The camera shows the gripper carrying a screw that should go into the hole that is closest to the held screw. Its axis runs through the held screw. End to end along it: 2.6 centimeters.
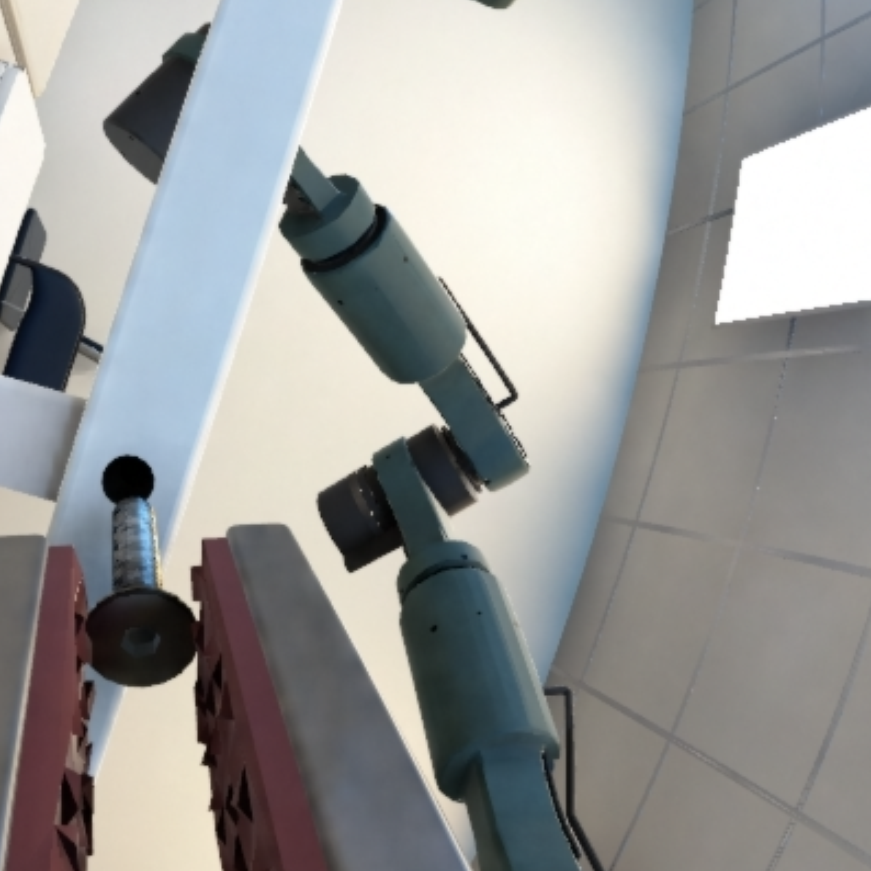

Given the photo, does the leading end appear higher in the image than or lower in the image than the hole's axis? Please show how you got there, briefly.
Leading end at (133, 514), hole at (128, 481)
Gap along the axis ≈ 7.4 mm
Pushed straight in, it lands at (133, 508)
Its miss has a component of 27.0 px toward the bottom of the picture
Scale that way ≈ 8.25 px/mm
Offset = 27.0 / 8.25 = 3.3 mm
Answer: Lower

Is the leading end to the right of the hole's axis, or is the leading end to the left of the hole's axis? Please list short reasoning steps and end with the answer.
Leading end at (133, 514), hole at (128, 481)
Gap along the axis ≈ 7.4 mm
Pushed straight in, it lands at (133, 508)
Its miss has a component of 5.9 px to the right
Scale that way ≈ 8.28 px/mm
Offset = 5.9 / 8.28 = 0.7 mm
Answer: Right

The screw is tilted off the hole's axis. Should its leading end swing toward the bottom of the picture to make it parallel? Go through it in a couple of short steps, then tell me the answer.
Leading end at (133, 514)
20 mm back along its center line: (138, 606)
If it were straight, that would be at (131, 534)
The difference has a component of 74.1 px toward the bottom of the picture
At about 10.88 px/mm, that's 74.1 / 10.88 = 6.8 mm
Its rear end leans asin(6.8 / 20) = 20° that way, so its leading end points toward the top of the picture
Answer: Yes

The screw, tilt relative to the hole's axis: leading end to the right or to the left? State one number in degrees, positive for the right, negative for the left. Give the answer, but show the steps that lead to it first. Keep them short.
Leading end at (133, 514)
20 mm back along its center line: (138, 606)
If it were straight, that would be at (131, 534)
The difference has a component of 7.0 px to the right
At about 11.02 px/mm, that's 7.0 / 11.02 = 0.6 mm
Its rear end leans asin(0.6 / 20) = 2° that way, so its leading end points to the left
Answer: -2

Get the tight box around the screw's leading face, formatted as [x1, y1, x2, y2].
[112, 494, 154, 533]

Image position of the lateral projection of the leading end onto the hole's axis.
(127, 485)
